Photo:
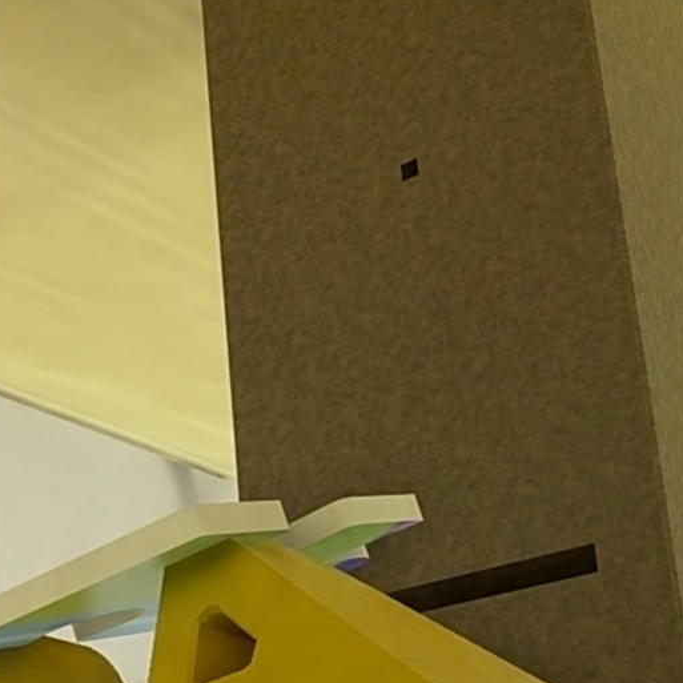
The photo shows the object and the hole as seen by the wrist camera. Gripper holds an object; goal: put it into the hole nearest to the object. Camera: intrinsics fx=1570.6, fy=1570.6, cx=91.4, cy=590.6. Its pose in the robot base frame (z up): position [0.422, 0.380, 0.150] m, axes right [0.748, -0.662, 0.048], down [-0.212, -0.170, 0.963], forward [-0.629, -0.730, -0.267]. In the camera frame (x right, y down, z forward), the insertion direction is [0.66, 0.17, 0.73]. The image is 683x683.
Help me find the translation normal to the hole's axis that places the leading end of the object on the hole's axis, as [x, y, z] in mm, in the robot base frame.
[-1.0, 0.0, -1.5]
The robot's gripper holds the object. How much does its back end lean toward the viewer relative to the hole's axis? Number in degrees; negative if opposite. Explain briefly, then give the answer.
Leading end at (341,560)
30 mm back along its center line: (128,582)
If it were straight, that would be at (115,484)
The difference has a component of 35.7 px toward the viewer
At about 10.23 px/mm, that's 35.7 / 10.23 = 3.5 mm
Its back end leans asin(3.5 / 30) = 7° that way, so its leading end points away from the viewer
Answer: +7
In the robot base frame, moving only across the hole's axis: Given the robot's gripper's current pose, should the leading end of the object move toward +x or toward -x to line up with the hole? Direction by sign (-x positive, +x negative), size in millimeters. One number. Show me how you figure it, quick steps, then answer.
Move toward the bottom of the picture ≈ -0.8 mm, along [-0.49, 0.00, 0.87]
Move away from the viewer ≈ 1.6 mm, along [-0.87, 0.00, -0.49]
x: -0.8 × -0.49 + 1.6 × -0.87 = -1.0 mm
Answer: +1.0
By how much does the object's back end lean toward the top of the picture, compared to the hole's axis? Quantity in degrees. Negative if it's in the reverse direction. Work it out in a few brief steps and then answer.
Leading end at (341,560)
30 mm back along its center line: (128,582)
If it were straight, that would be at (115,484)
The difference has a component of 88.4 px toward the bottom of the picture
At about 13.9 px/mm, that's 88.4 / 13.9 = 6.4 mm
Its back end leans asin(6.4 / 30) = 12° that way, so its leading end points toward the top of the picture
Answer: -12
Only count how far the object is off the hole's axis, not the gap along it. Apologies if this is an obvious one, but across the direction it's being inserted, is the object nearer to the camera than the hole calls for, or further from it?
nearer
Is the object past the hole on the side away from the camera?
No
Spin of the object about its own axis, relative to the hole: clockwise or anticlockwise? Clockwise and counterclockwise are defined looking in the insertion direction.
Anticlockwise
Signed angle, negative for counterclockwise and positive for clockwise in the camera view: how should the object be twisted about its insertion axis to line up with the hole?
7°
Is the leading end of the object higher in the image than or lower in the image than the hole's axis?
Lower
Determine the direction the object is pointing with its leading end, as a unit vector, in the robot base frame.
[0.00, -0.97, -0.24]
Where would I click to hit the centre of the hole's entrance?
(456,590)
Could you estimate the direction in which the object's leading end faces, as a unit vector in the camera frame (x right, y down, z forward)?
[0.63, -0.07, 0.77]
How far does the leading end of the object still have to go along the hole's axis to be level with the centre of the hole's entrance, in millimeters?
22.4 mm
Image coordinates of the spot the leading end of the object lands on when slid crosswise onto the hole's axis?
(330,546)
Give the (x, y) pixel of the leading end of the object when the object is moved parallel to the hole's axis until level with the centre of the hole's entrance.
(468,603)
